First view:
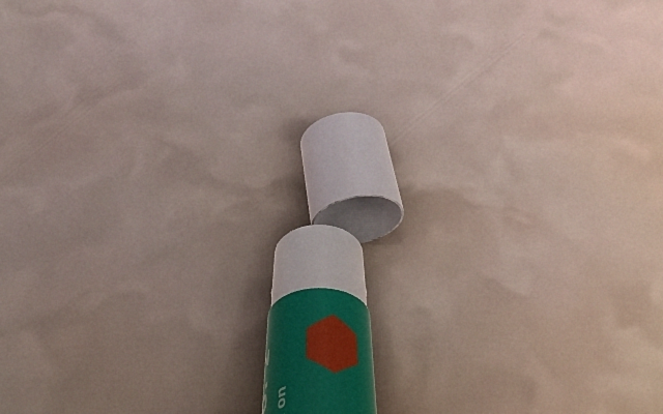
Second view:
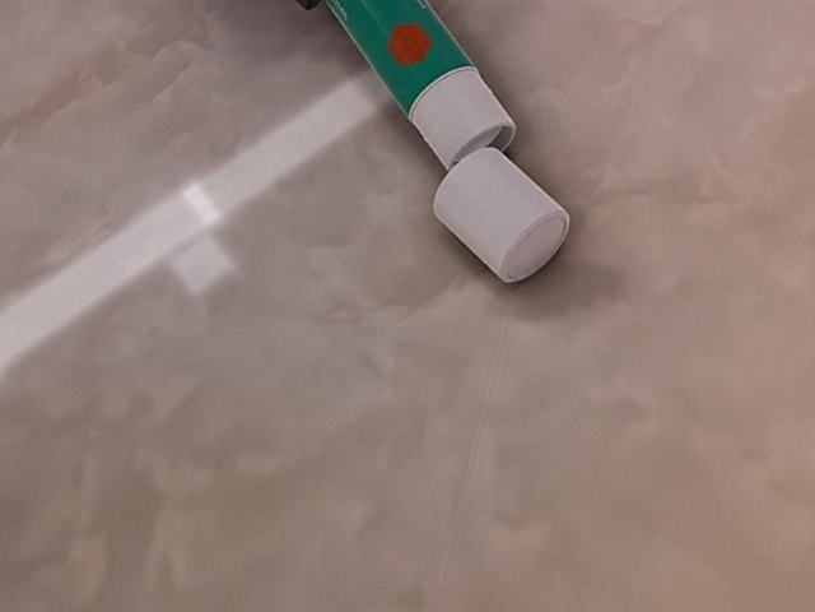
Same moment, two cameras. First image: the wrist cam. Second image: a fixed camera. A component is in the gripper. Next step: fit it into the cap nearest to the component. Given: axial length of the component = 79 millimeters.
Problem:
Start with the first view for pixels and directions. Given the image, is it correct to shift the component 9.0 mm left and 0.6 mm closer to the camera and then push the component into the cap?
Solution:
Not yet. That move goes the wrong way. Swing the component's tail end 6° right and 12° farther from the camera, pivoting on its leading end. Move the component 9.0 mm right and 0.6 mm closer to the camera. Then push it straight in.
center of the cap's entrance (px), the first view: (357, 221)
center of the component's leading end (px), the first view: (318, 253)
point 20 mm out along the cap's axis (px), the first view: (374, 309)
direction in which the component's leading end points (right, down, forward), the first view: [-0.02, -0.71, 0.70]
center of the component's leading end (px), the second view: (483, 150)
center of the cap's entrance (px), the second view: (468, 184)
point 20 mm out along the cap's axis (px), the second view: (411, 131)
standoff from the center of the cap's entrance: 5.7 mm
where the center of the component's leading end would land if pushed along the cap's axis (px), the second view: (500, 165)
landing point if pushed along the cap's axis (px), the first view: (315, 229)
